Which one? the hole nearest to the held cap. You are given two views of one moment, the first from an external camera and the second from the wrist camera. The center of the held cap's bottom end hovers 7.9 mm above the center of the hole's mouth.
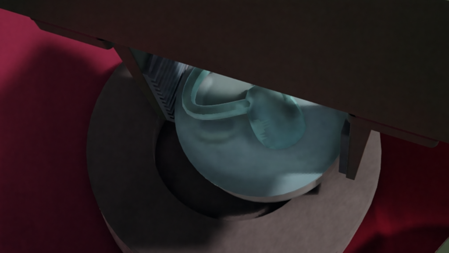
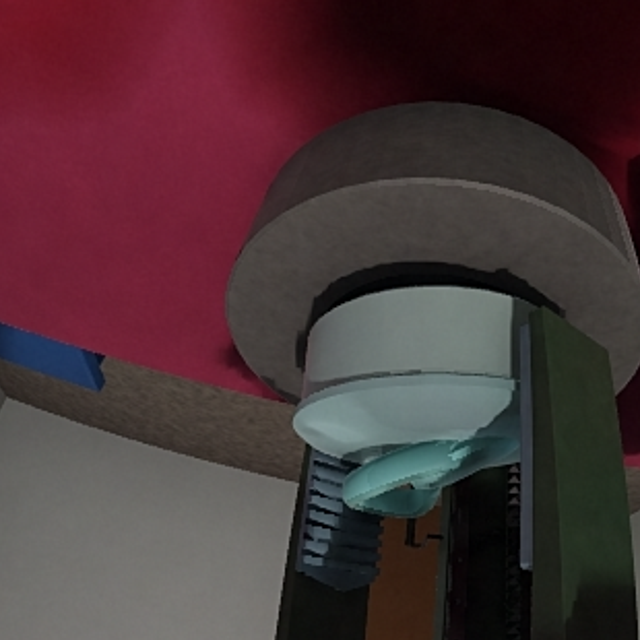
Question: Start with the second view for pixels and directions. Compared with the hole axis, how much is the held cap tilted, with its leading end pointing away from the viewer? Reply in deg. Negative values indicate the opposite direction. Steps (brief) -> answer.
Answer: If it were straight, the held cap would be seen about 54° from end-on
It's seen about 65° from end-on
Its rear end leans 65 - 54 = 11° away from the viewer, so its leading end points toward the viewer
So: -11
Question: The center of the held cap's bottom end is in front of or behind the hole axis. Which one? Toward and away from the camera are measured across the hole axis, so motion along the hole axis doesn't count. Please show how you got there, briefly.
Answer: The second view: leading end at (436, 350), hole at (434, 356)
The first view: leading end at (267, 124), hole at (234, 141)
Let g be the gap along the axis, d the offset away from the second view's camera, and s the offset to the right in the second view
s ≈ 0.5 mm
In the second view it looks -1.7 mm out along the axis: 0.82 g + 0.58 d = -1.7
In the first view it looks 13.1 mm across the axis (right is positive): -0.91 d + 0.4 s = 13.1
Solving: g = 8.0 mm, d = -14.2 mm
So: in front
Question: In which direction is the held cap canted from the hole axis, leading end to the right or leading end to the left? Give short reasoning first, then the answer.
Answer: Leading end at (436, 350)
30 mm back along its center line: (436, 468)
If it were straight, that would be at (428, 460)
The difference has a component of 9.5 px to the right
At about 4.47 px/mm, that's 9.5 / 4.47 = 2.1 mm
Its rear end leans asin(2.1 / 30) = 4° that way, so its leading end points to the left
So: left
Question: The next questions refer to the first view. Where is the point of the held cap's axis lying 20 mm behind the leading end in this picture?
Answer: (262, 109)
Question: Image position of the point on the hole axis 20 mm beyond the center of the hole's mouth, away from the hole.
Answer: (235, 122)
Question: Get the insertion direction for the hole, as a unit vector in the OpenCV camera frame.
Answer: [-0.01, 0.39, 0.92]
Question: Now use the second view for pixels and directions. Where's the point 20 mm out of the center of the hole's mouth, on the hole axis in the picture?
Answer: (429, 419)
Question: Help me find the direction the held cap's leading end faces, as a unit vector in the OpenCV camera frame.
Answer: [0.00, -0.87, 0.48]
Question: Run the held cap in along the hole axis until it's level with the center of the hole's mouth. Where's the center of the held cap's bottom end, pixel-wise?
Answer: (438, 325)
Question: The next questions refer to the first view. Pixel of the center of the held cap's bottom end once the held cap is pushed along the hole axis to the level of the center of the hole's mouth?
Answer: (266, 131)
